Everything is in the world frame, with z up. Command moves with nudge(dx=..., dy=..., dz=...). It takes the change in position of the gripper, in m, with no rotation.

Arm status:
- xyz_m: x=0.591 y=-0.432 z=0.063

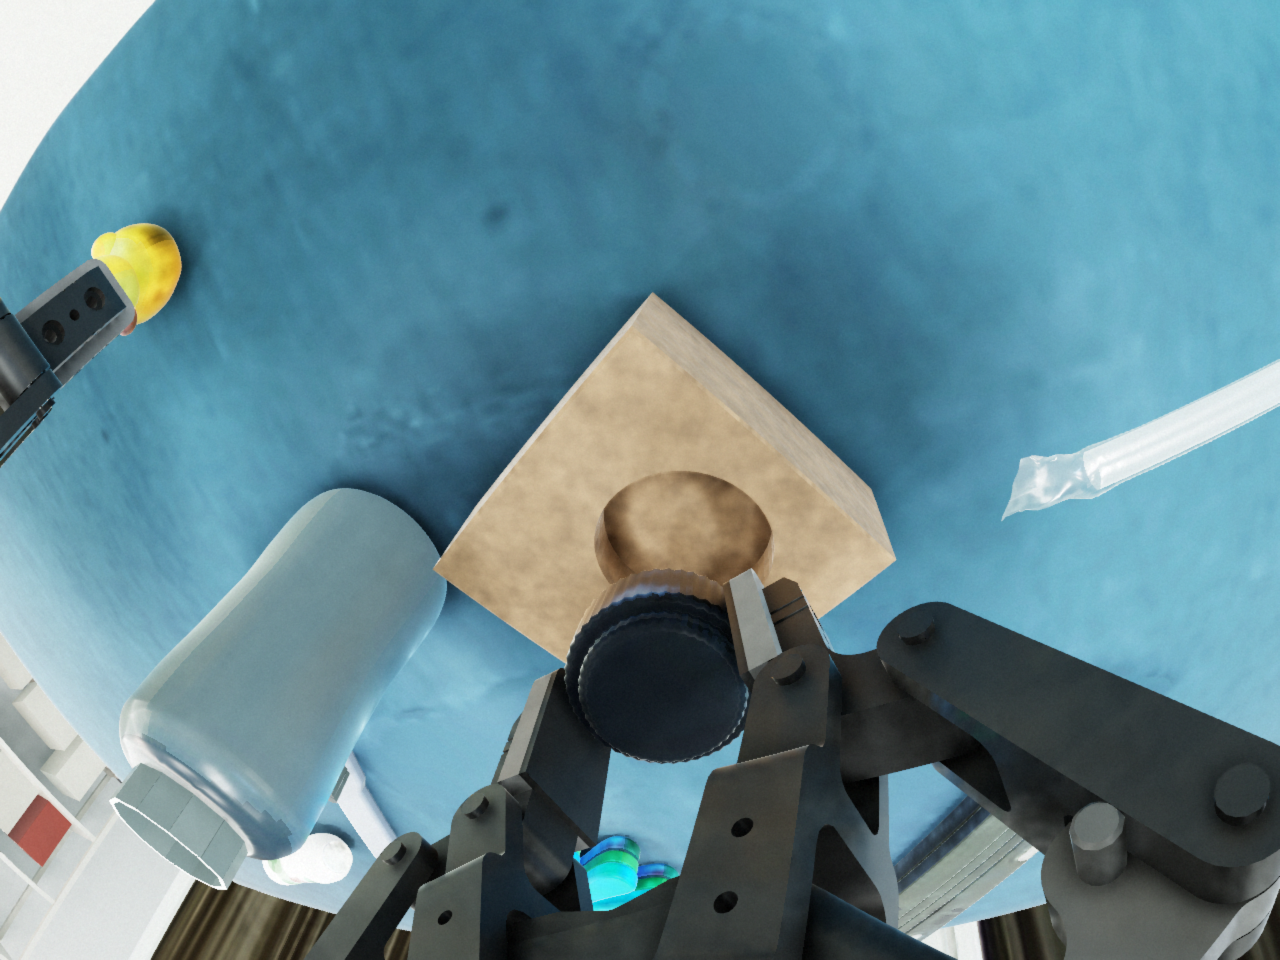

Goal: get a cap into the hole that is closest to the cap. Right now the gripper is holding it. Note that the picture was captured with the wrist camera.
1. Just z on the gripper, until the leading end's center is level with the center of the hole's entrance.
nudge(dx=0.000, dy=0.000, dz=-0.018)

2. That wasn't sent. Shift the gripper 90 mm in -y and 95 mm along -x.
nudge(dx=-0.095, dy=-0.090, dz=0.000)
